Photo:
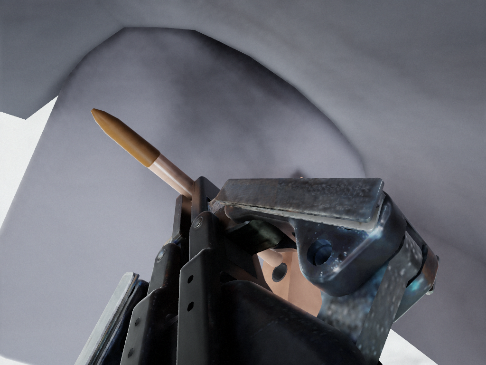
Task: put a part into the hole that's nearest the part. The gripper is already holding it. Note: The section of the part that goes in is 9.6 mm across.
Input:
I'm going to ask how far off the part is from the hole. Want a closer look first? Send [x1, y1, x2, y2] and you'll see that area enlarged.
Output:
[250, 210, 350, 310]
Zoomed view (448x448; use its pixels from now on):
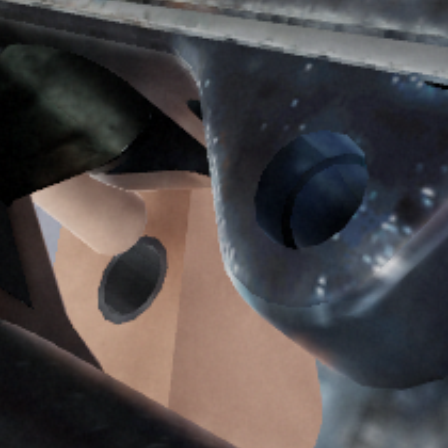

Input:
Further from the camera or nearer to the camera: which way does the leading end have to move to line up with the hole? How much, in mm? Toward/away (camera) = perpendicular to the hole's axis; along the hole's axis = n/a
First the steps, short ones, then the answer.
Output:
Leading end at (124, 228), hole at (131, 279)
Gap along the axis ≈ 5.7 mm
Pushed straight in, it lands at (152, 248)
Its miss has a component of 0.9 px nearer to the camera
Scale that way ≈ 4.59 px/mm
Offset = 0.9 / 4.59 = 0.2 mm
Answer: Further, 0.2 mm

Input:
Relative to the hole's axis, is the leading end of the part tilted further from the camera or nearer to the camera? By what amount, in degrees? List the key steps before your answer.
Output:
Leading end at (124, 228)
10 mm back along its center line: (75, 188)
If it were straight, that would be at (73, 190)
The difference has a component of 0.7 px nearer to the camera
At about 4.2 px/mm, that's 0.7 / 4.2 = 0.2 mm
Its back end leans asin(0.2 / 10) = 1° that way, so its leading end points further from the camera
Answer: Further, 1°

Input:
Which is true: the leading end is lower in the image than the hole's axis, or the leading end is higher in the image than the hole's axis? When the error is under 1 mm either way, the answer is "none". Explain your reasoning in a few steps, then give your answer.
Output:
Leading end at (124, 228), hole at (131, 279)
Gap along the axis ≈ 5.7 mm
Pushed straight in, it lands at (152, 248)
Its miss has a component of 37.0 px toward the top of the picture
Scale that way ≈ 7.42 px/mm
Offset = 37.0 / 7.42 = 5.0 mm
Answer: Higher

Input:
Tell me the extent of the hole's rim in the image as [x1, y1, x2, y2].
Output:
[103, 243, 161, 315]

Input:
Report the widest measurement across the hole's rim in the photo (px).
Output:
77 px

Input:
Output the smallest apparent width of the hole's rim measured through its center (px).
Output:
48 px

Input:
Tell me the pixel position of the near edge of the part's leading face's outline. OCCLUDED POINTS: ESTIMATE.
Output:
(142, 240)

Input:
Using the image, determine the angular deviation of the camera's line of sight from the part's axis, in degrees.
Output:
53°
